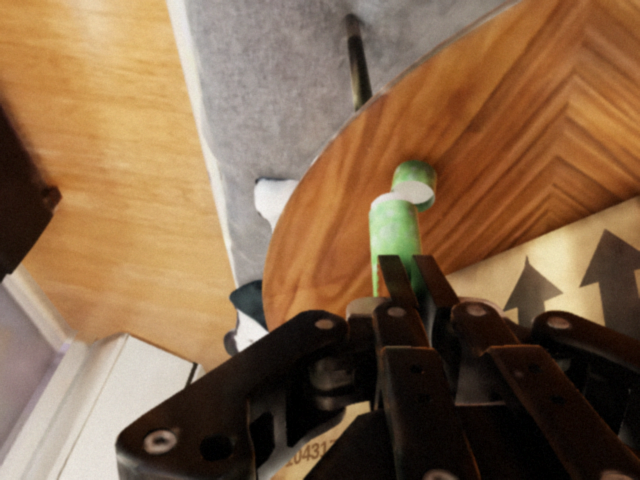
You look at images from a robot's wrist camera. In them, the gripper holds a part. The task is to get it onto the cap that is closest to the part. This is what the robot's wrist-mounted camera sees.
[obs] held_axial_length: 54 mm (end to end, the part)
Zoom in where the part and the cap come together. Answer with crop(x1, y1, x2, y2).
crop(290, 110, 470, 290)
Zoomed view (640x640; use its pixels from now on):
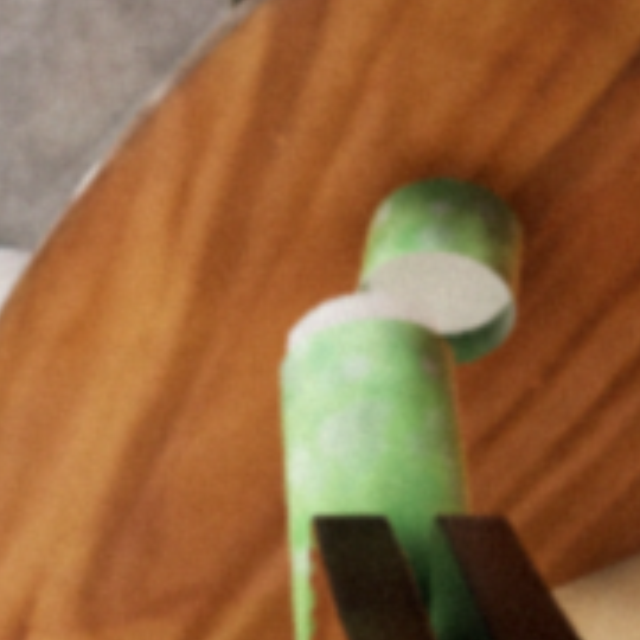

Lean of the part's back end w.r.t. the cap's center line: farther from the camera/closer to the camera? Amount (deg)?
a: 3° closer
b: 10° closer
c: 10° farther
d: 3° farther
c

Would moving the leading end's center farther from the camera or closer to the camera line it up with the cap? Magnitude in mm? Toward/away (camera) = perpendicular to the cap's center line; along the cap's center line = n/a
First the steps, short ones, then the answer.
Leading end at (362, 332), cap at (438, 283)
Gap along the axis ≈ 20.1 mm
Pushed straight on, it lands at (384, 208)
Its miss has a component of 66.5 px closer to the camera
Scale that way ≈ 6.54 px/mm
Offset = 66.5 / 6.54 = 10.2 mm
Answer: 10.2 mm farther
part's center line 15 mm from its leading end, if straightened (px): (344, 435)
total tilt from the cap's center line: 16°
